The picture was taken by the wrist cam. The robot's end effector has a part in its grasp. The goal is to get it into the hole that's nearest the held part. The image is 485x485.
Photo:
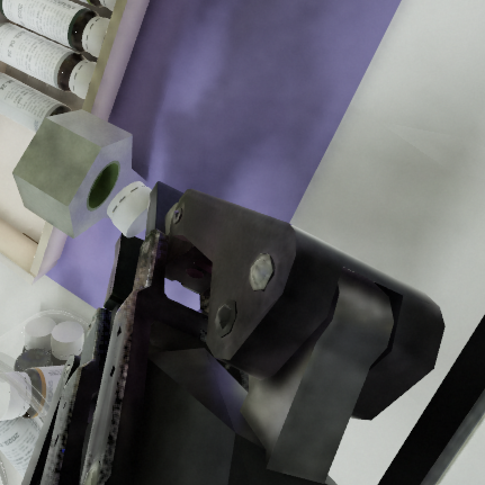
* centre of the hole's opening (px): x=104, y=185
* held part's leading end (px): x=125, y=198
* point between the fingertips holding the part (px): x=155, y=224
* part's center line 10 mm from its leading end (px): x=139, y=214
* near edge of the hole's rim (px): x=95, y=181
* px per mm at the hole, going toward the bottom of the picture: 2.2
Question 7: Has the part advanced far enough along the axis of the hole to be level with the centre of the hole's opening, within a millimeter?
no
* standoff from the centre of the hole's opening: 11.6 mm
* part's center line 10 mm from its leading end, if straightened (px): x=144, y=209
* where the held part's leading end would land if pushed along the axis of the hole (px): x=103, y=186
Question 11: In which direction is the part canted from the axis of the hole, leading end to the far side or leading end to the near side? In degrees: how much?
far side, 4°
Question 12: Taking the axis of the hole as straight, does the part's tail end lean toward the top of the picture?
no
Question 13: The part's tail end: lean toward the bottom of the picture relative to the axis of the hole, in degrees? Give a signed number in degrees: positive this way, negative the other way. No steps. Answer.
16
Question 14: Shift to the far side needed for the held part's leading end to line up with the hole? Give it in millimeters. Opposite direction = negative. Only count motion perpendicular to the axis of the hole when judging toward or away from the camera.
-0.1
